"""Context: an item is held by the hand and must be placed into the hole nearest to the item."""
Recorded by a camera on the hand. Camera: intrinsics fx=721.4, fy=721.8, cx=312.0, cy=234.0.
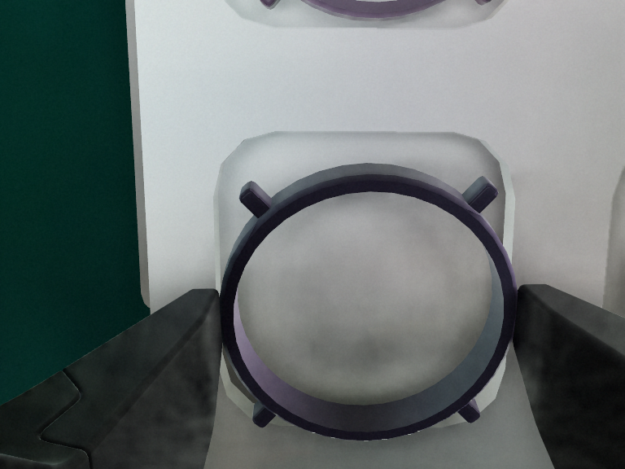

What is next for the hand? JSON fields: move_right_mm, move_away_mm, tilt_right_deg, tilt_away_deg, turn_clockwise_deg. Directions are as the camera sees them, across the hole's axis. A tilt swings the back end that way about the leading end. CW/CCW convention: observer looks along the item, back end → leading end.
{"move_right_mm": 0.2, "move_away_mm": -0.9, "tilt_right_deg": 1, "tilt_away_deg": -11, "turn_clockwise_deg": 0}
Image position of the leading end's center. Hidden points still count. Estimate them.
(364, 298)
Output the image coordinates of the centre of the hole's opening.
(362, 283)
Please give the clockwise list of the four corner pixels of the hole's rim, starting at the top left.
(211, 128), (520, 130), (502, 429), (216, 426)
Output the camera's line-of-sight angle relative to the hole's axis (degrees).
15.0°
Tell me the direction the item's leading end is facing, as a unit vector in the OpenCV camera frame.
[-0.01, -0.37, 0.93]
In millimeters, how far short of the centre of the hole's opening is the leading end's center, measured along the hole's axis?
Hard to tell when looking along the axis: probably 3 to 16 mm. A look from the side would settle it.
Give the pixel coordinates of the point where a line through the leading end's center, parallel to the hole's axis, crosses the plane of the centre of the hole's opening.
(362, 288)
